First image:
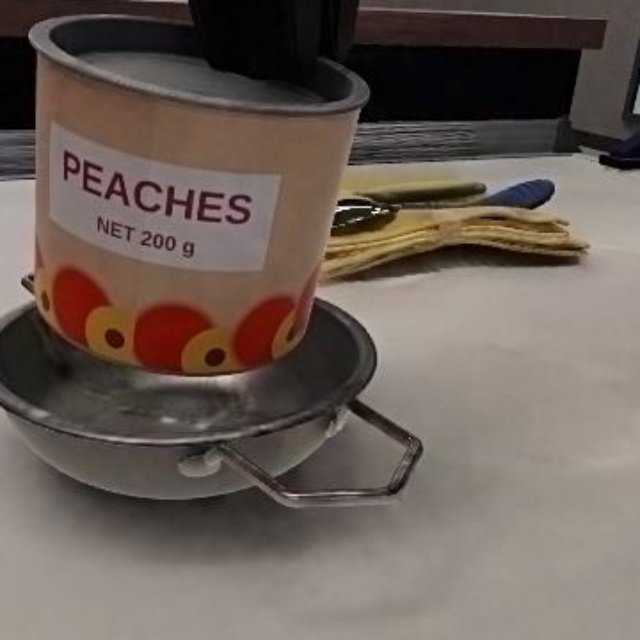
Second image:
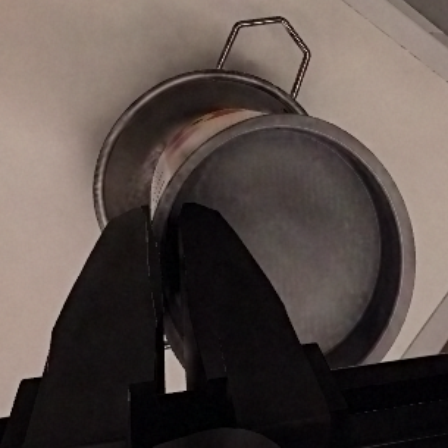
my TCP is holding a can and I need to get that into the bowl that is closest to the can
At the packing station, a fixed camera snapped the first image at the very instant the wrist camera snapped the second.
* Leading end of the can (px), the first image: [175, 298]
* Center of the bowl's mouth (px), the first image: [179, 337]
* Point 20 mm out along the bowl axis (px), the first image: [178, 261]
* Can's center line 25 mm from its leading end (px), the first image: [188, 199]
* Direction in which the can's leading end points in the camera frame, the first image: [-0.18, 0.83, 0.53]
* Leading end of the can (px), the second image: [234, 193]
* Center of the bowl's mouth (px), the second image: [214, 187]
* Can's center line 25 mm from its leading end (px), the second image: [252, 214]
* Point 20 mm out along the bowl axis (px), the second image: [221, 212]
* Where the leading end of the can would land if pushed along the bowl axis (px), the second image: [228, 178]
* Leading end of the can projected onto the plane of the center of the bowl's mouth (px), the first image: [176, 349]

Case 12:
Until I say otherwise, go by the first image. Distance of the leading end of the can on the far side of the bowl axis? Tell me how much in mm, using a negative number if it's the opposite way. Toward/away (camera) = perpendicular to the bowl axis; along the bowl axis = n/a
-7

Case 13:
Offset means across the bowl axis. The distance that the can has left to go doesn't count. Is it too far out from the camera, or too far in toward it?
Too far in toward the camera, 7 mm.

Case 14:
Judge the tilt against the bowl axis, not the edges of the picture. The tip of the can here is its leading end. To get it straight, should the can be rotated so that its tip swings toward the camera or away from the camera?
Toward the camera

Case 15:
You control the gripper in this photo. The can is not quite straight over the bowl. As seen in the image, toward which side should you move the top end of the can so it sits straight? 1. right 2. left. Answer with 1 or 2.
2

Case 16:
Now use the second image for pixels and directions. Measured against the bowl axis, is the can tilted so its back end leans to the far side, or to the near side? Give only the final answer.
Near side

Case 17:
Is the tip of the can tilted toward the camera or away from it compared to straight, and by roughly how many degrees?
Away from the camera, 10°
